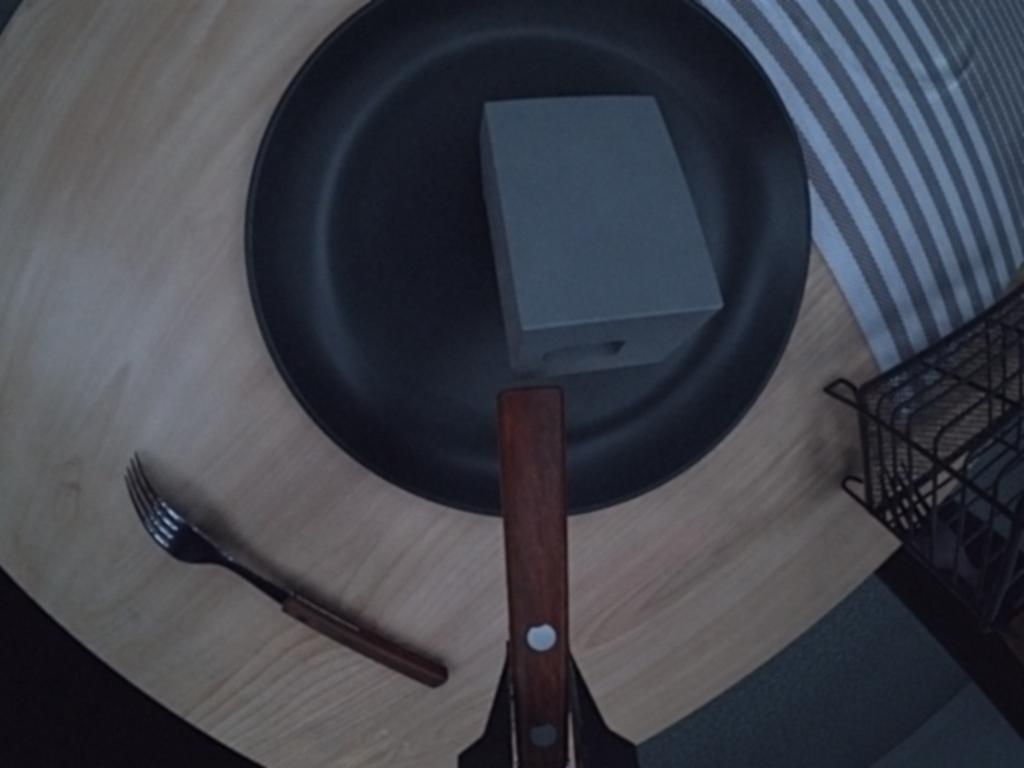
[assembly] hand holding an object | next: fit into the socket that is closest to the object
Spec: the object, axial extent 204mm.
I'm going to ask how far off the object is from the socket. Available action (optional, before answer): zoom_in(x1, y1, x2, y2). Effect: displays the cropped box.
zoom_in(290, 150, 740, 600)
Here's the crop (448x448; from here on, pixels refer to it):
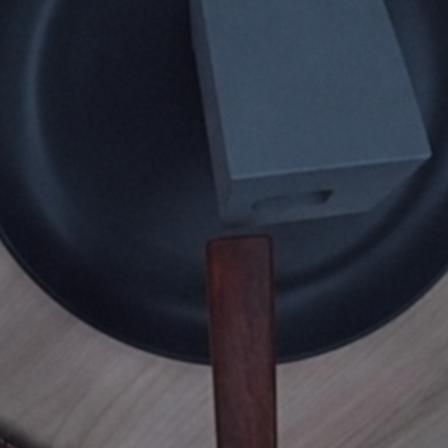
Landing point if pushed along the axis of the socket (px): (235, 218)

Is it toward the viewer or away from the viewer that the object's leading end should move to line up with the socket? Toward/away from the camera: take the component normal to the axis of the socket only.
Toward

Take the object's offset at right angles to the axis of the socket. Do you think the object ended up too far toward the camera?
No

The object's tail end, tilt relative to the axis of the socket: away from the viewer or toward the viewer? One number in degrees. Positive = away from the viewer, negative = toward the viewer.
-2

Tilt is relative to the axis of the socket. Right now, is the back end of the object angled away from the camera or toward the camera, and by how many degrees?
Toward the camera, 2 degrees
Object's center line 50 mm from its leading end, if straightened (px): (267, 433)
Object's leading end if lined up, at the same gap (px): (295, 222)
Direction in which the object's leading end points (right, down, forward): [-0.03, -0.97, 0.23]
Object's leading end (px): (238, 238)
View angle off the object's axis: 77°

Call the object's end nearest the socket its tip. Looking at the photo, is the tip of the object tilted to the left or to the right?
To the right.

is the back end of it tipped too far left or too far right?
left
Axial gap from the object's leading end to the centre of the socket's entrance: 5.2 mm
